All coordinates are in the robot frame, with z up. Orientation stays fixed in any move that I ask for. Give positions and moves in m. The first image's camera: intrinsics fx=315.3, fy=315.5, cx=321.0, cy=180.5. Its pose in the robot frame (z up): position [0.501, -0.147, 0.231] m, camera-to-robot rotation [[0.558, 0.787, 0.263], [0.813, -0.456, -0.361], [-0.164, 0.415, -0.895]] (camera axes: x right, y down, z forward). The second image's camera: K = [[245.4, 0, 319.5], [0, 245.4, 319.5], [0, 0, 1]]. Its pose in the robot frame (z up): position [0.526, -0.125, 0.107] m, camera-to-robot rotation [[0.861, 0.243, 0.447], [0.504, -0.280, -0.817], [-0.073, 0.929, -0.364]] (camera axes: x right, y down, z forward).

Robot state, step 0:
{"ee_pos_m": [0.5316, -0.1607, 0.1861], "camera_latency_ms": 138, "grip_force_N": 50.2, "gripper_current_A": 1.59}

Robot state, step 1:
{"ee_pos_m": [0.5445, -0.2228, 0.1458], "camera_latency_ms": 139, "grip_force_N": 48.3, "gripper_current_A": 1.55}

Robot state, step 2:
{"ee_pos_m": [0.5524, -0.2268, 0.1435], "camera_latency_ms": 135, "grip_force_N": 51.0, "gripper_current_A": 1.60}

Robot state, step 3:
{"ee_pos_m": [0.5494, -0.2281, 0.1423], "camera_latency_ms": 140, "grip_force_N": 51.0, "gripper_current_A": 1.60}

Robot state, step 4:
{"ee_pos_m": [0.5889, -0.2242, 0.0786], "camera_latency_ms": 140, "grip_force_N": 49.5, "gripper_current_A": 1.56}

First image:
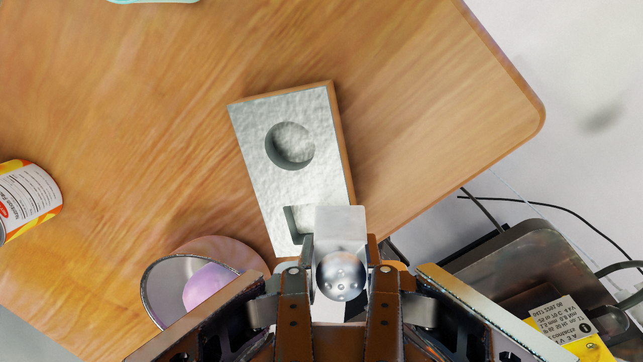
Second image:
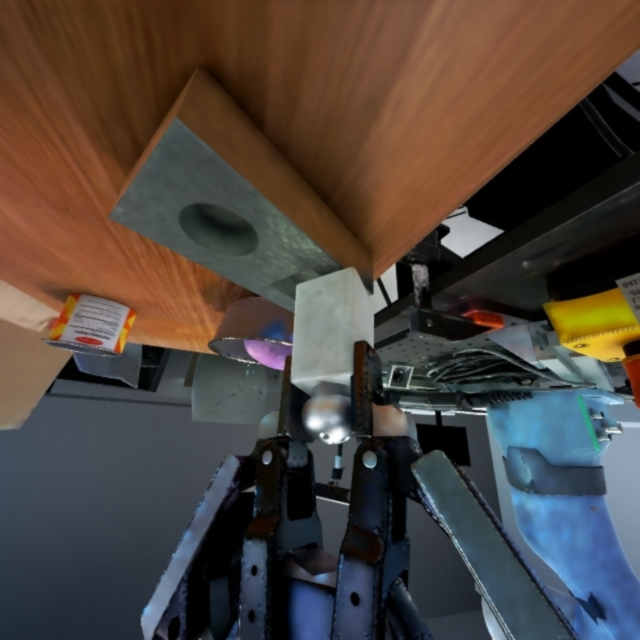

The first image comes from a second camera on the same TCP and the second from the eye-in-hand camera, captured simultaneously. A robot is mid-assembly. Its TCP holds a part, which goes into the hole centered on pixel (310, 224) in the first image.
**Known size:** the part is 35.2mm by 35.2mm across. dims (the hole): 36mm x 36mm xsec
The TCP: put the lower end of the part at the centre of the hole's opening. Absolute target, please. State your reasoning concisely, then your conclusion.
Now at [0.5889, -0.2242, 0.0786]
Move by [-0.0089, -0.0232, -0.0111]
x: 0.5889 - 0.0089 = 0.5800
y: -0.2242 - 0.0232 = -0.2474
z: 0.0786 - 0.0111 = 0.0675
Answer: [0.5800, -0.2474, 0.0675]

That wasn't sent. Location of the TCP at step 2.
[0.5524, -0.2268, 0.1435]

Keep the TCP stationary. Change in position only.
[0.0000, 0.0000, 0.0000]
